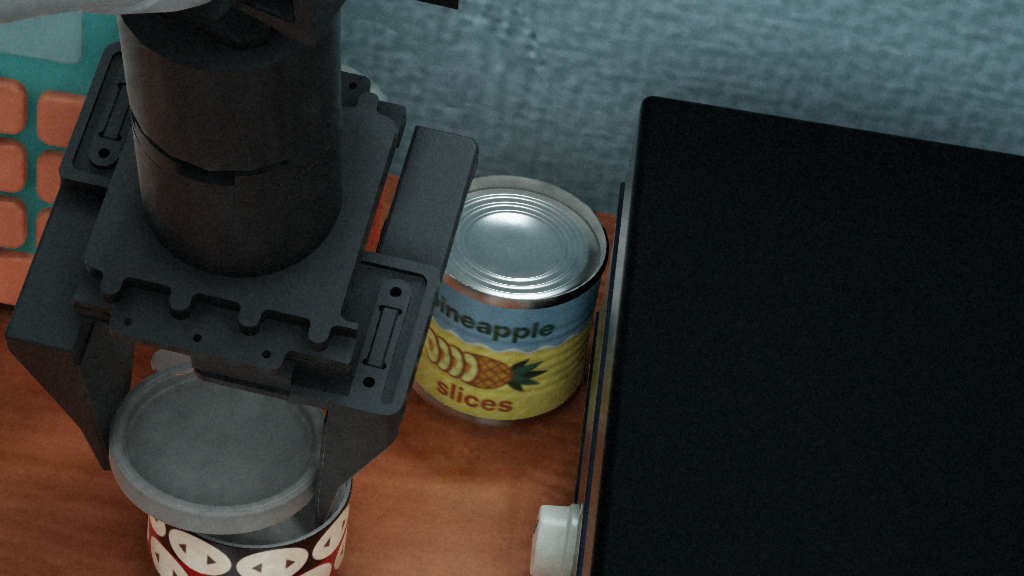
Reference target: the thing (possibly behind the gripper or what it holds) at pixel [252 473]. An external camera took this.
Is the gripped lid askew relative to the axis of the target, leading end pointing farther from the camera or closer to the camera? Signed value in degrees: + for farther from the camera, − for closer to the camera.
-1
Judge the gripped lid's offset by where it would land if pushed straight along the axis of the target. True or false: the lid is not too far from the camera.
True
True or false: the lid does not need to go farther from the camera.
False
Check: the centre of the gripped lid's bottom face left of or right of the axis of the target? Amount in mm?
Left, 10 mm
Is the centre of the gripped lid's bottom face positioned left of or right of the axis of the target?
Left
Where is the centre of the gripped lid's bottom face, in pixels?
(219, 454)
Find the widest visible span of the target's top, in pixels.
203 px
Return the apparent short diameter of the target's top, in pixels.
148 px
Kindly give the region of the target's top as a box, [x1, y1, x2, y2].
[149, 401, 353, 549]
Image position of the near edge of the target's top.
(246, 549)
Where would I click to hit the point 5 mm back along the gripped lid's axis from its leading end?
(220, 443)
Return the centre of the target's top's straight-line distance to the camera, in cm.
83.8 cm
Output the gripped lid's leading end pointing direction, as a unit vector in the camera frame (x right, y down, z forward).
[-0.11, 0.74, 0.67]
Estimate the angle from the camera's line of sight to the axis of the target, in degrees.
43°
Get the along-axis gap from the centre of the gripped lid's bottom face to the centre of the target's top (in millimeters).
12 mm
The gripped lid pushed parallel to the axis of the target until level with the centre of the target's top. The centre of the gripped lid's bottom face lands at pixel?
(217, 481)
